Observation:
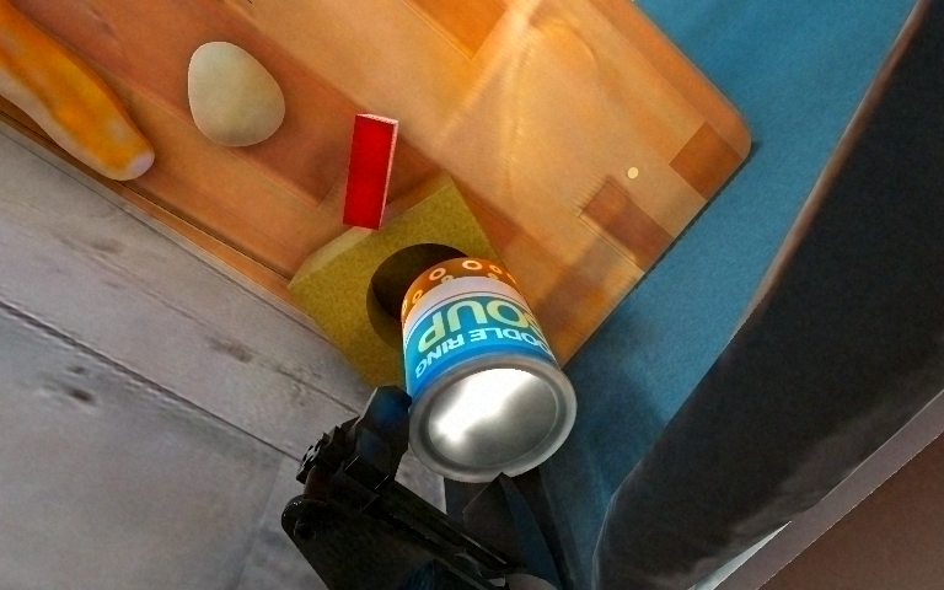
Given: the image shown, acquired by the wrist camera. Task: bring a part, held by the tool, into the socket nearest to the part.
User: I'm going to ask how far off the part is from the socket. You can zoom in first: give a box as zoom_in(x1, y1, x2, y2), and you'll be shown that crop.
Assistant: zoom_in(290, 70, 630, 410)
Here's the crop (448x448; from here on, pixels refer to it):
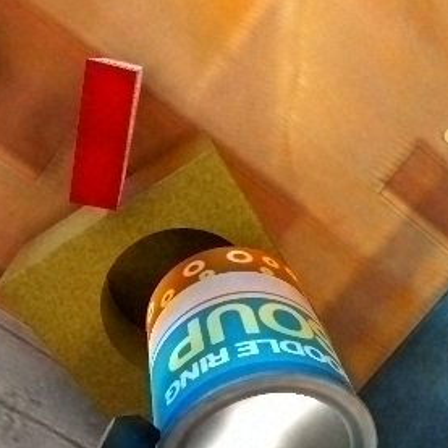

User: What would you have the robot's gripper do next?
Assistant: Swing the part's back end 9° towards the camera, pivoting on its leading end. Move the part 16 mm left and 6 mm towards the camera. Then push it straight in.
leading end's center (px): (227, 319)
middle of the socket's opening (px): (182, 306)
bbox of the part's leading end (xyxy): [146, 246, 305, 383]
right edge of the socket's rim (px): (261, 291)
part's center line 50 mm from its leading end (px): (249, 398)
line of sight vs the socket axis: 22°
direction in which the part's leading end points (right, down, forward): [-0.16, -0.49, 0.85]
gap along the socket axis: 8 mm
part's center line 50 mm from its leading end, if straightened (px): (243, 379)
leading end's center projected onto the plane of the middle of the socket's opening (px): (225, 311)
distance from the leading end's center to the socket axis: 17 mm
